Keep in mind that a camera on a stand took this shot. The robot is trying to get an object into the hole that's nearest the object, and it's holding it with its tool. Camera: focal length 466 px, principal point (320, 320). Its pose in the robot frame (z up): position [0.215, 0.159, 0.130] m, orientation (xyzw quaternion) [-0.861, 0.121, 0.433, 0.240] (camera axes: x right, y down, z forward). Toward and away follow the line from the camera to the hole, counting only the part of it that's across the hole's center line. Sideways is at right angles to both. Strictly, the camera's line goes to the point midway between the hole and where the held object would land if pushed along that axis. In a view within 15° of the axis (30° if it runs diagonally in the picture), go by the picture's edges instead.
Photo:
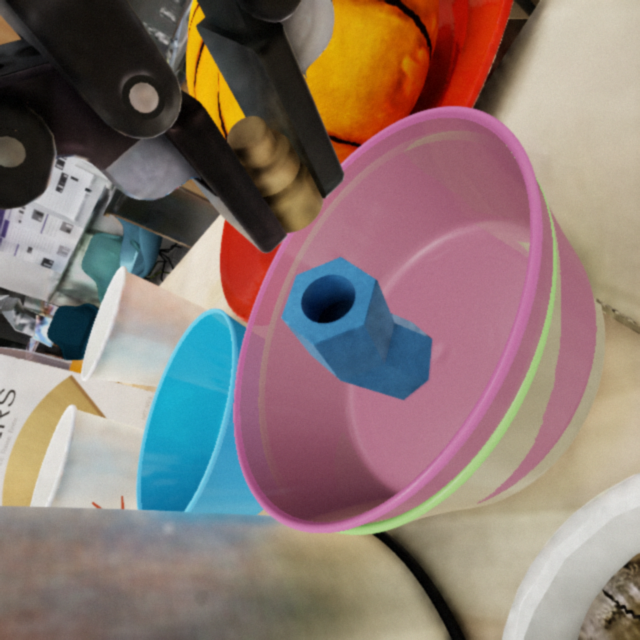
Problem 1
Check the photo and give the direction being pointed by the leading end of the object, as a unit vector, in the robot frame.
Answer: [-0.56, 0.10, -0.82]
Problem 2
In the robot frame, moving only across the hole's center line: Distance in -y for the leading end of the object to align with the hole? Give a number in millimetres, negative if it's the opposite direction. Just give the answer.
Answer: 5.3
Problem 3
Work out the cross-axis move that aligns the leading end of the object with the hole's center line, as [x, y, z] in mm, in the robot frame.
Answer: [-1.7, -5.3, 1.2]
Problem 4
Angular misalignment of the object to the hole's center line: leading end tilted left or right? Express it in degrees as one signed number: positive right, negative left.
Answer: 3
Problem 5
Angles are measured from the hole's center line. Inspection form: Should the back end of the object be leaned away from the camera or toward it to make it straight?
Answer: The back end should be leaned 5° away from the camera.
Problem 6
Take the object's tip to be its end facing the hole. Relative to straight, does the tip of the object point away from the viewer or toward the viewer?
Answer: away
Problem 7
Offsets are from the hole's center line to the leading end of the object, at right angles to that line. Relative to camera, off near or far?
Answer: Far
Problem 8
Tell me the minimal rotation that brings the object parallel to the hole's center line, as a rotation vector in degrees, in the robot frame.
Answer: [-5, 0, 3]
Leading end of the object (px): (293, 206)
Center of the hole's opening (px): (327, 298)
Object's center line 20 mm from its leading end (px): (255, 146)
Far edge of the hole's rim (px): (317, 279)
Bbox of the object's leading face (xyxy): [264, 180, 324, 234]
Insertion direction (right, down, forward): [0.33, 0.49, 0.81]
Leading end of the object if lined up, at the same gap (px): (284, 225)
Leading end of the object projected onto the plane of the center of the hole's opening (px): (334, 281)
